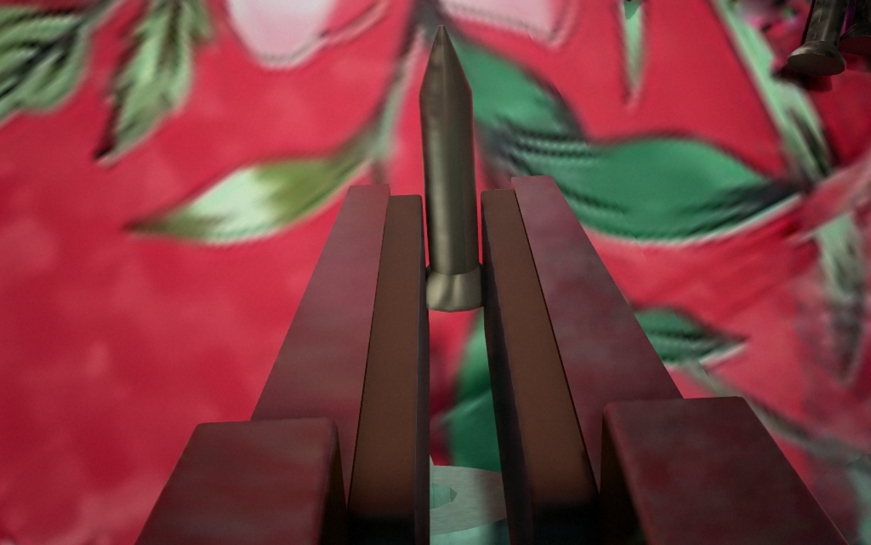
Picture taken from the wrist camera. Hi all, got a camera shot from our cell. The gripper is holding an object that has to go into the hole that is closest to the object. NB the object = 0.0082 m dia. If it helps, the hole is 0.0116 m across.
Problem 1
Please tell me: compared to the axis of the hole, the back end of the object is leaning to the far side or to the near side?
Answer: Near side
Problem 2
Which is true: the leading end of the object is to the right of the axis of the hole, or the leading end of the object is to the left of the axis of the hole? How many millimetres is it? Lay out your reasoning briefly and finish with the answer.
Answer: Leading end at (455, 291), hole at (395, 497)
Gap along the axis ≈ 18.8 mm
Pushed straight in, it lands at (465, 493)
Its miss has a component of 69.6 px right
Scale that way ≈ 10.76 px/mm
Offset = 69.6 / 10.76 = 6.5 mm
So: Right, 6.5 mm
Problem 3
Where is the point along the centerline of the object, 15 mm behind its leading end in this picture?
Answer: (447, 134)
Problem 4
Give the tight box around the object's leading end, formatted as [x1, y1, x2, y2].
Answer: [411, 273, 499, 312]
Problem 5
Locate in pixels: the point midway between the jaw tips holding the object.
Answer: (453, 264)
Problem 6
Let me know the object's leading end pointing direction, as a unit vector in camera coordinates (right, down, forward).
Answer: [0.06, 0.90, 0.42]
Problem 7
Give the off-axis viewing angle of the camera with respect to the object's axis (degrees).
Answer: 64 deg
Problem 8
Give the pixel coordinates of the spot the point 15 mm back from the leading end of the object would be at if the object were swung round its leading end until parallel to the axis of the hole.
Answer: (448, 129)
